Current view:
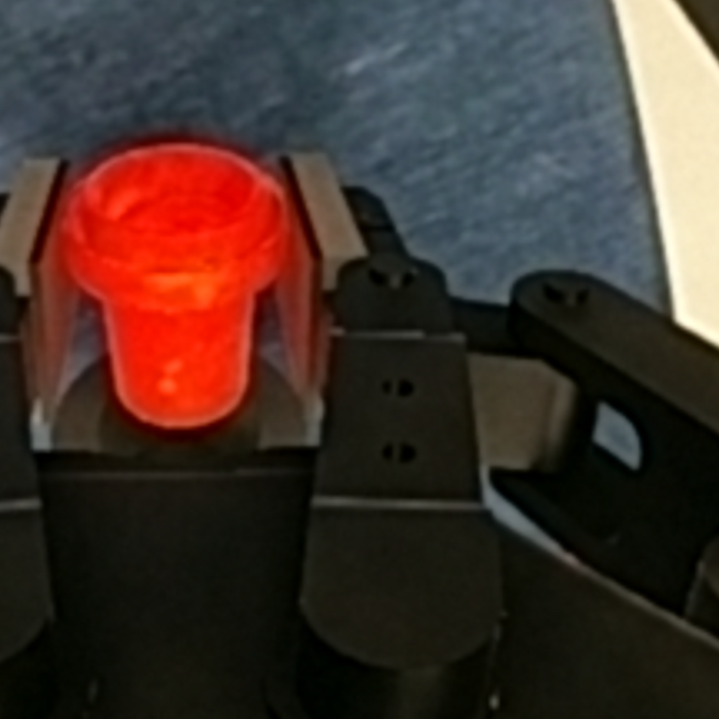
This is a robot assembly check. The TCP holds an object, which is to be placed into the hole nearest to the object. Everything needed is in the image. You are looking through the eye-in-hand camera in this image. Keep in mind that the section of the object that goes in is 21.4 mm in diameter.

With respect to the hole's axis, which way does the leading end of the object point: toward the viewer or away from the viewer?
toward

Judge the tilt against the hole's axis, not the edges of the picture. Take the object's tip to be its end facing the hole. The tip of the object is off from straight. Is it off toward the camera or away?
toward

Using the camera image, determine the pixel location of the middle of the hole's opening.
[179, 428]

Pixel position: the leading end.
[181, 390]

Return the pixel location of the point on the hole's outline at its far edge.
[177, 366]

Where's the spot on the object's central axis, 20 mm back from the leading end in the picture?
[177, 282]

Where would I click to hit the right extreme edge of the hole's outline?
[261, 425]

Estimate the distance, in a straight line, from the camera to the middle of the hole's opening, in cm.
17.3 cm

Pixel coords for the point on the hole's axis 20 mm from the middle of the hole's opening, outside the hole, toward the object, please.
[176, 347]

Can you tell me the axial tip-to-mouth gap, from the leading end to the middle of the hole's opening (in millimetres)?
9

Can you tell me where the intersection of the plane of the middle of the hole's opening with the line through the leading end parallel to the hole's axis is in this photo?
[182, 426]

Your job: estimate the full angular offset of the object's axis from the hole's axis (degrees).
11
